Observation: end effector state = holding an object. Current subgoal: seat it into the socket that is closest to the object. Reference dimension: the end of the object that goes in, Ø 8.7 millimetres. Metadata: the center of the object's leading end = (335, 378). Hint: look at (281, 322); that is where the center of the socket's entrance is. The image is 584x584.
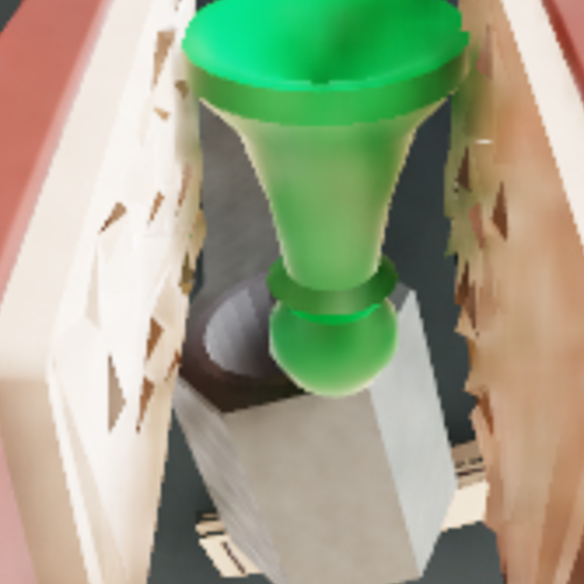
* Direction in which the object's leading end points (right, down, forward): [0.03, 0.92, 0.39]
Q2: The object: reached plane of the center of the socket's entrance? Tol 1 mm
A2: Yes
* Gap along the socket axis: 0.1 mm
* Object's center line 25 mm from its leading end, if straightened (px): (244, 62)
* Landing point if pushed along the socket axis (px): (335, 378)
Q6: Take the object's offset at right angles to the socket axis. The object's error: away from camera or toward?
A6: Toward the camera.
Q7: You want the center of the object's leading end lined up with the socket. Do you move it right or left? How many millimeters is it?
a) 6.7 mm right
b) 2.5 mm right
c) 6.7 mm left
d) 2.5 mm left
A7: d
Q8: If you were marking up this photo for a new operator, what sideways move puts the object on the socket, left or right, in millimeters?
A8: Left, 2.5 mm
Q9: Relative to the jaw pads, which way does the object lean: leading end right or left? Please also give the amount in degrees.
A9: Right, 2.0°
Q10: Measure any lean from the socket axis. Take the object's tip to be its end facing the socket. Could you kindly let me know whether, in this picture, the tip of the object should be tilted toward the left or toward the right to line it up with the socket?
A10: The tip should be tilted toward the right.
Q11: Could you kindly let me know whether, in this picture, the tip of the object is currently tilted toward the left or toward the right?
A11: The tip is tilted toward the left.
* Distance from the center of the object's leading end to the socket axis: 8.5 mm
